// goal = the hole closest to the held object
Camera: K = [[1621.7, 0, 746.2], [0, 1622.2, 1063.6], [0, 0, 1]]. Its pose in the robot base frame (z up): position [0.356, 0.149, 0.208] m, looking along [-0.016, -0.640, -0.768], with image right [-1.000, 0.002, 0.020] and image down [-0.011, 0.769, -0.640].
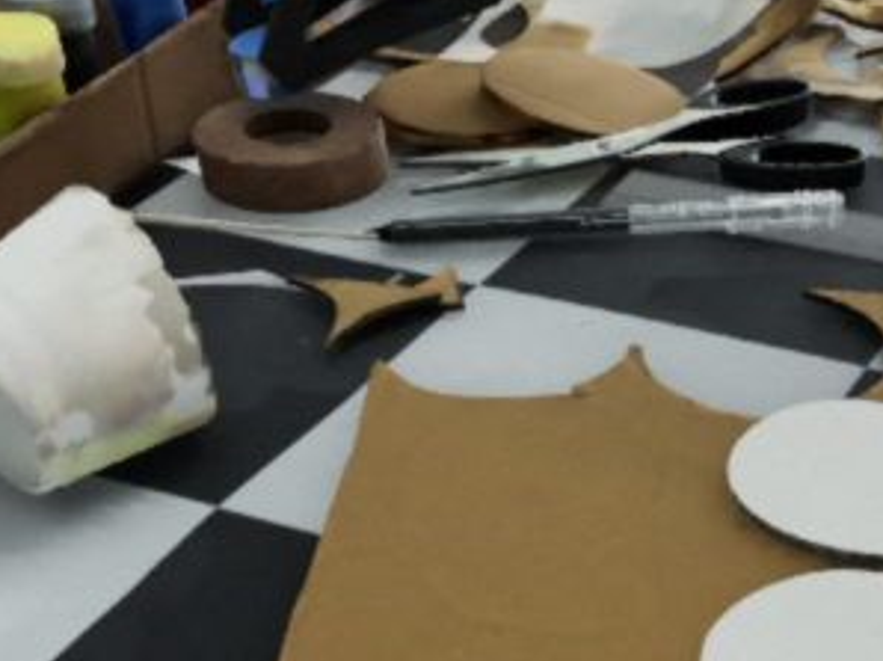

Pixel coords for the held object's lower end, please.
(281,79)

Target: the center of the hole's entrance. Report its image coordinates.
(287,126)

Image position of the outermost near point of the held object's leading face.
(285,97)

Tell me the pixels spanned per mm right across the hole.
3.1

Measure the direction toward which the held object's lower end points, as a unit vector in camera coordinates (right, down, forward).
[0.07, 0.60, 0.80]

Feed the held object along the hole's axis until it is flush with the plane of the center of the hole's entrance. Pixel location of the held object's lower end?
(286,106)

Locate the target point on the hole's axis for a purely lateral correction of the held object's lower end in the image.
(282,99)

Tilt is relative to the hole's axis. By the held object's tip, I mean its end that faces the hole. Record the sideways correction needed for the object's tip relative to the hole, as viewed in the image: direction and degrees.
Left, 5.7°

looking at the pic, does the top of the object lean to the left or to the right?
left

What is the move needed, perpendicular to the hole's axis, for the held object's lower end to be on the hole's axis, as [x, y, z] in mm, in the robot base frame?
[-3.4, 16.5, 0.0]

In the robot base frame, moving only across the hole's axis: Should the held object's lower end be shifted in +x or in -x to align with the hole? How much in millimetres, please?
-x, 3 mm

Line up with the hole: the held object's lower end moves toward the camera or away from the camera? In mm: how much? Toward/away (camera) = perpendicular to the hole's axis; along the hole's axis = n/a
Hard to tell from this view: somewhere between 19 mm toward and 8 mm toward. A closer look or another angle would help.

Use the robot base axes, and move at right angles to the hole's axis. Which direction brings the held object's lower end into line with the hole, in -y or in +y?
+y

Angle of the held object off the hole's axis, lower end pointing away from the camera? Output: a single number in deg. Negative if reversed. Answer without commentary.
1.8

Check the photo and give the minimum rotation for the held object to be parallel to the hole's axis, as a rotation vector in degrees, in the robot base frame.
[3, -5, 0]

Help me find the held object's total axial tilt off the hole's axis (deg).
5.9 degrees
